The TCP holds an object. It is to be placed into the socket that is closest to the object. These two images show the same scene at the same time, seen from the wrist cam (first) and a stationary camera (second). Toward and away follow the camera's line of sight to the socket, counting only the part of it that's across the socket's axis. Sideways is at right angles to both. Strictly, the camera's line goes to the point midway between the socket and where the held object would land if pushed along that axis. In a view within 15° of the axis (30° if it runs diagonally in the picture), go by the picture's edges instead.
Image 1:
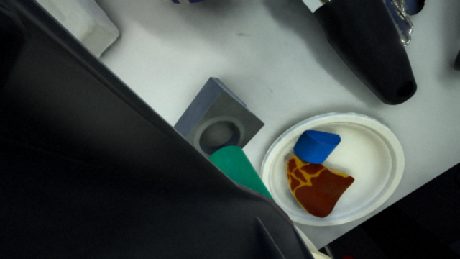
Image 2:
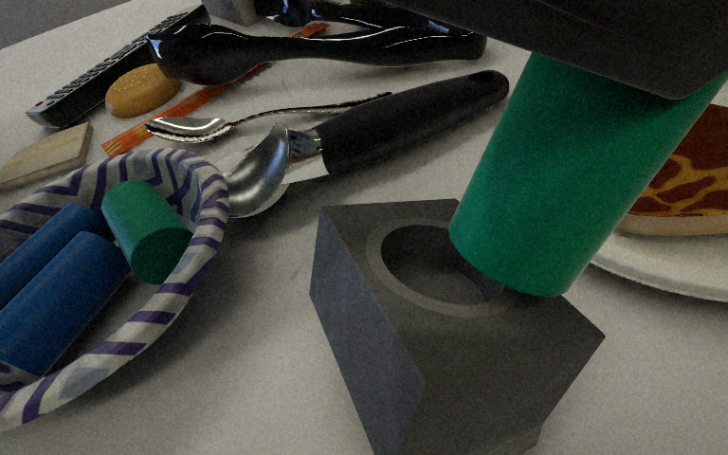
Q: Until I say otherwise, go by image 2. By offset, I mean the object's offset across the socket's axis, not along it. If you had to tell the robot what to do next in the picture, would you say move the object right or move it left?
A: I'd say move it left.
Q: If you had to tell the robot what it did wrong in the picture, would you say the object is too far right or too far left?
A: I'd say it's too far right.
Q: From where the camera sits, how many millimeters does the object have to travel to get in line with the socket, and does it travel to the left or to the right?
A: 13 mm, to the left
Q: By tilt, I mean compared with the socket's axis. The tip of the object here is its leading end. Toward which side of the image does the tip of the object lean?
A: Left
